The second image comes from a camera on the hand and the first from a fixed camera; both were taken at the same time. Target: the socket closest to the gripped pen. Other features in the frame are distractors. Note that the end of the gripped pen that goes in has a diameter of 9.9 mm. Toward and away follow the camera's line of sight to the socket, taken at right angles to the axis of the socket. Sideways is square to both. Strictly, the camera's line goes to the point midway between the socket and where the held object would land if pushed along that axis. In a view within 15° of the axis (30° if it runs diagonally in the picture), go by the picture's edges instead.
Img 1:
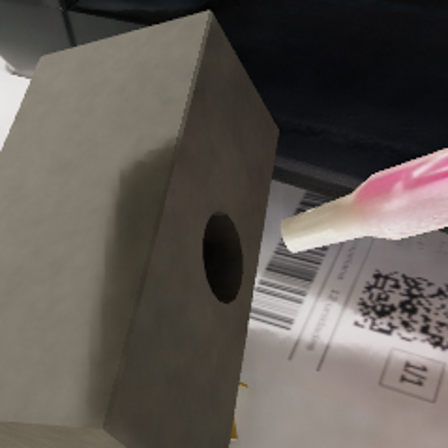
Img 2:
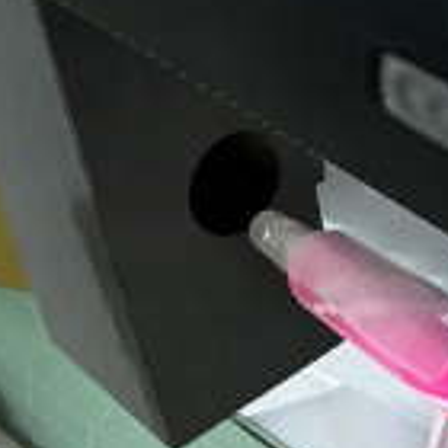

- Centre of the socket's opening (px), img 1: [223, 257]
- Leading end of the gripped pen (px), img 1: [289, 235]
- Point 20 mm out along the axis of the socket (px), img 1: [345, 248]
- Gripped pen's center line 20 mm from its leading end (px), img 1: [420, 195]
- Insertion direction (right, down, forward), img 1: [-0.82, 0.13, 0.56]
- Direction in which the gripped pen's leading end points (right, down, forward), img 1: [-0.76, 0.33, 0.56]
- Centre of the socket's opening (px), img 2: [235, 184]
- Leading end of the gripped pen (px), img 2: [268, 229]
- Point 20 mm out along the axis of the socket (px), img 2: [329, 237]
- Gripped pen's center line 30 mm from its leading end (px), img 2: [394, 315]
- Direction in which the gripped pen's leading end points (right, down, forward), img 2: [-0.42, -0.27, 0.87]
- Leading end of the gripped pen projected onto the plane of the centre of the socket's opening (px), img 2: [211, 196]
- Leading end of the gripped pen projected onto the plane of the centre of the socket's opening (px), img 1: [213, 242]

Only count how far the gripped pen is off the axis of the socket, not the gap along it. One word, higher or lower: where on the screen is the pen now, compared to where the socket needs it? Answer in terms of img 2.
lower

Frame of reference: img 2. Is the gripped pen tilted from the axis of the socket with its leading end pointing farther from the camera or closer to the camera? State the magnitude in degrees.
Farther, 12°

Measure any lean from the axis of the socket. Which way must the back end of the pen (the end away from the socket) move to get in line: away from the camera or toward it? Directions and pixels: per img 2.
Away from the camera

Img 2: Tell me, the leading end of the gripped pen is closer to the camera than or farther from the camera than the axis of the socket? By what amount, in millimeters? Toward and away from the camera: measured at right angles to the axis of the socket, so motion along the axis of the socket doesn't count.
Closer, 2.8 mm

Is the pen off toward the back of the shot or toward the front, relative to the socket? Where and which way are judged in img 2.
Toward the front

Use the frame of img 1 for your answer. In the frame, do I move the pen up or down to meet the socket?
down

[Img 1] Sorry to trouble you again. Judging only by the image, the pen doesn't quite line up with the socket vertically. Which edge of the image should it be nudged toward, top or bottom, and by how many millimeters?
Bottom, 2.6 mm
